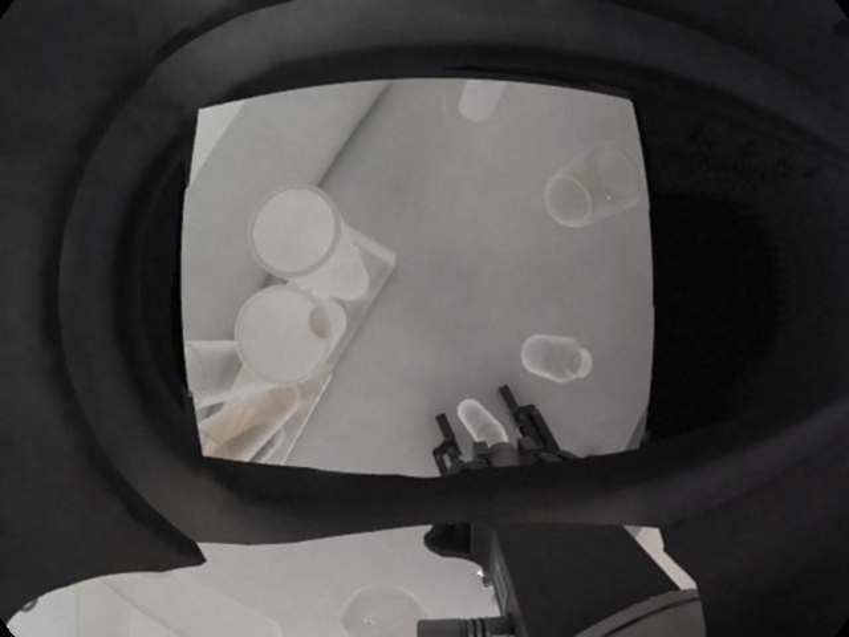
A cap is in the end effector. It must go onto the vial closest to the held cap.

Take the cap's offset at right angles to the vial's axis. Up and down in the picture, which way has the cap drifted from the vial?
Down
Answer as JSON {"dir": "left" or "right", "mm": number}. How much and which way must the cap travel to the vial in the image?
{"dir": "right", "mm": 1.9}
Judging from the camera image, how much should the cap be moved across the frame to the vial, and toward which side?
1.9 mm toward the right
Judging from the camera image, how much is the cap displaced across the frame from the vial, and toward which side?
1.9 mm toward the left
